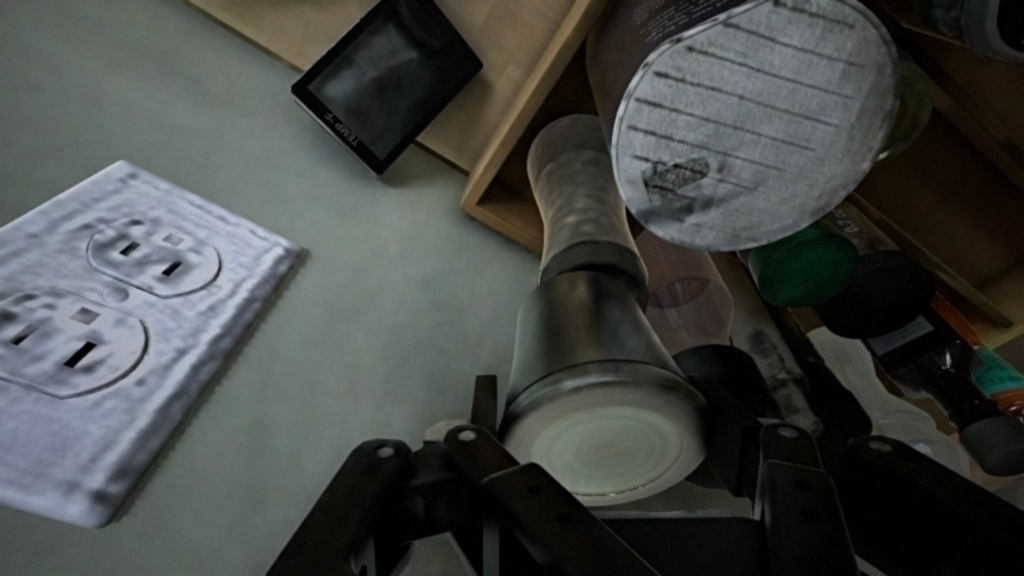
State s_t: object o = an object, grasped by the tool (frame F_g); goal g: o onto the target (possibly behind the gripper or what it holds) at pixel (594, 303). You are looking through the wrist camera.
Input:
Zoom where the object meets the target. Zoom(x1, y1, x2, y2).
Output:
zoom(390, 160, 760, 530)
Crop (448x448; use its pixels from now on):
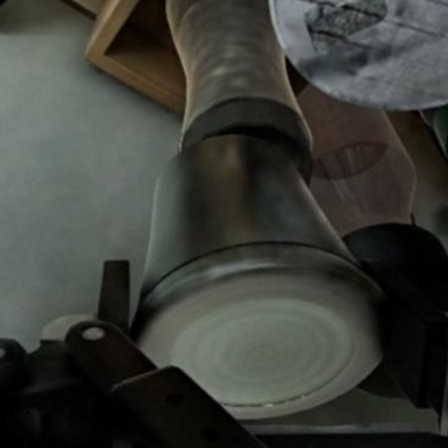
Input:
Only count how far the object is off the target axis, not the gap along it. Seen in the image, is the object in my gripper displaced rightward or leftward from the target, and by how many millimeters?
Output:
Leftward, 7.6 mm
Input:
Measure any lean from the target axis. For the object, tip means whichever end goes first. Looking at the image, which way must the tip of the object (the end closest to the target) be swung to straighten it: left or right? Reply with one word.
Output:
right
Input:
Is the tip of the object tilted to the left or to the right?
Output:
The tip is tilted to the left.
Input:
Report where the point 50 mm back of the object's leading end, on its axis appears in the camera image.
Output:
(253, 319)
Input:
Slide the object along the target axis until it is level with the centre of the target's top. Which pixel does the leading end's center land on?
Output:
(225, 176)
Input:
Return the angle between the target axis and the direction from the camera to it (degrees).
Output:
40 deg
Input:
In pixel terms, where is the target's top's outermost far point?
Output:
(251, 220)
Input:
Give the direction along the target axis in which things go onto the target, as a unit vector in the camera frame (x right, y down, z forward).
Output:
[0.06, -0.61, 0.79]
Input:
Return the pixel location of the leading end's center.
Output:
(226, 193)
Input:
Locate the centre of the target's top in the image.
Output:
(247, 174)
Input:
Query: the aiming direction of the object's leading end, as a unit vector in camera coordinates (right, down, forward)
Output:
[-0.03, -0.60, 0.80]
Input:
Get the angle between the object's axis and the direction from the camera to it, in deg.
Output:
42 deg
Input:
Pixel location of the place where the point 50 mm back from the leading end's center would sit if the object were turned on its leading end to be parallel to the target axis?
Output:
(236, 320)
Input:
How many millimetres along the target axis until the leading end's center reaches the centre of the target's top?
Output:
8.4 mm
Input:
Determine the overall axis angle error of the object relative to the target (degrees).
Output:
5 deg
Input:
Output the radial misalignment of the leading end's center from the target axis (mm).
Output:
7.6 mm
